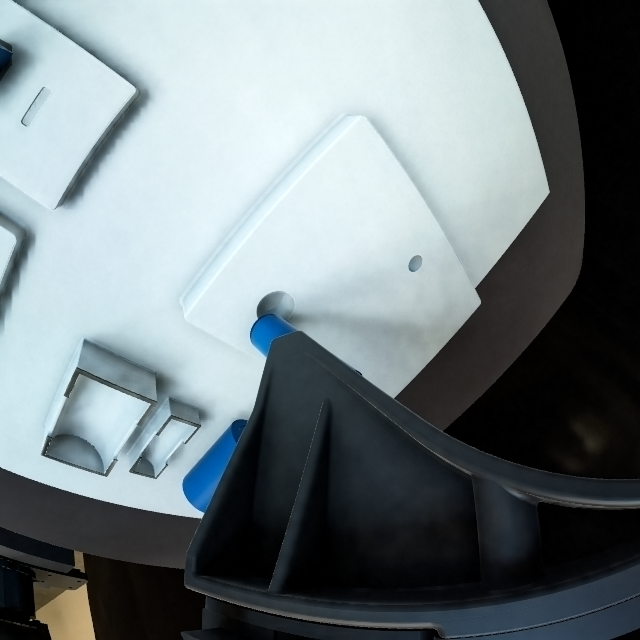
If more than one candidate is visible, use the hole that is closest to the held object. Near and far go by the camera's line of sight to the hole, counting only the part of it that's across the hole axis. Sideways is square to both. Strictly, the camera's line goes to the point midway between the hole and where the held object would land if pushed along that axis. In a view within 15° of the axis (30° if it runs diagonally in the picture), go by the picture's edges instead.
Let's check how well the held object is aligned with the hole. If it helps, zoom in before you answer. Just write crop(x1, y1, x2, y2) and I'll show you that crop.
crop(200, 260, 330, 390)
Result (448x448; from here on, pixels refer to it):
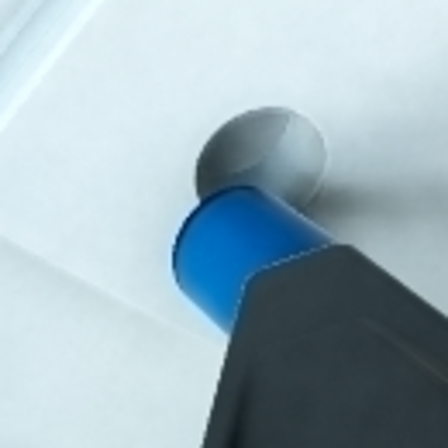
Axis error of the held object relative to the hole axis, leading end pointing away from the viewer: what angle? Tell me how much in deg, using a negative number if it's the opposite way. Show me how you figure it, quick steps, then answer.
Leading end at (230, 247)
10 mm back along its center line: (272, 281)
If it were straight, that would be at (257, 296)
The difference has a component of 2.7 px toward the viewer
At about 6.87 px/mm, that's 2.7 / 6.87 = 0.4 mm
Its back end leans asin(0.4 / 10) = 2° that way, so its leading end points away from the viewer
Answer: 2
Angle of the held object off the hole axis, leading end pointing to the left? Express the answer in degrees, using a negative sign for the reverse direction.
14
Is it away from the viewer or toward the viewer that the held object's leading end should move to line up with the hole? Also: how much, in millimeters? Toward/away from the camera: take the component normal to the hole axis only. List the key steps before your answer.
Leading end at (230, 247), hole at (262, 169)
Gap along the axis ≈ 7.6 mm
Pushed straight in, it lands at (212, 213)
Its miss has a component of 12.7 px away from the viewer
Scale that way ≈ 6.65 px/mm
Offset = 12.7 / 6.65 = 1.9 mm
Answer: Toward, 1.9 mm
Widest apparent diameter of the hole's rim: 137 px
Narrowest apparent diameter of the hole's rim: 111 px
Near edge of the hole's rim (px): (234, 118)
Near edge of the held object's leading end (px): (200, 199)
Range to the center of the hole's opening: 13.8 cm
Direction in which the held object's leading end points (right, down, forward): [-0.59, -0.35, 0.72]
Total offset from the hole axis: 8.2 mm
